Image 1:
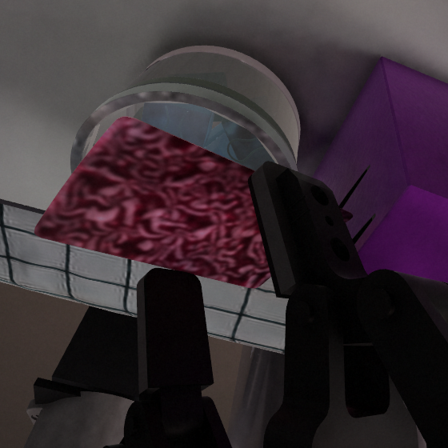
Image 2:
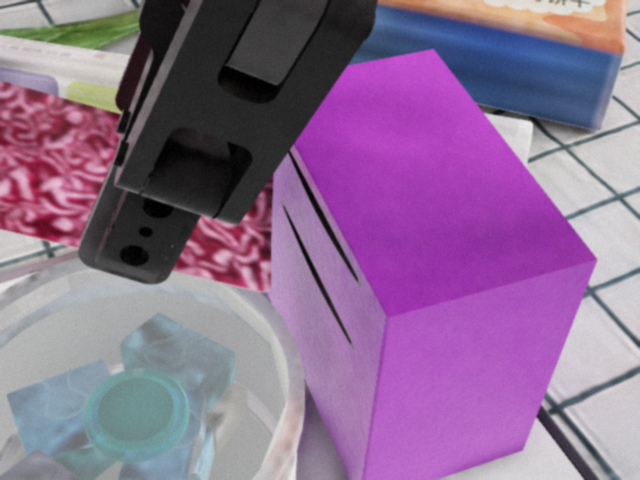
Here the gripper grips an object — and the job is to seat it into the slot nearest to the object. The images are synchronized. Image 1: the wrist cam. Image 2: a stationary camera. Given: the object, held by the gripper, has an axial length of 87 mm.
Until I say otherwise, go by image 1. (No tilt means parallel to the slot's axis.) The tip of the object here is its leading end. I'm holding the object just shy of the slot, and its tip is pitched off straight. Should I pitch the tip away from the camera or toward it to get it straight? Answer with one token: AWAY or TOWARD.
TOWARD
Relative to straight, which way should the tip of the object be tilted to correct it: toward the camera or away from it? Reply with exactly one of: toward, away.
toward
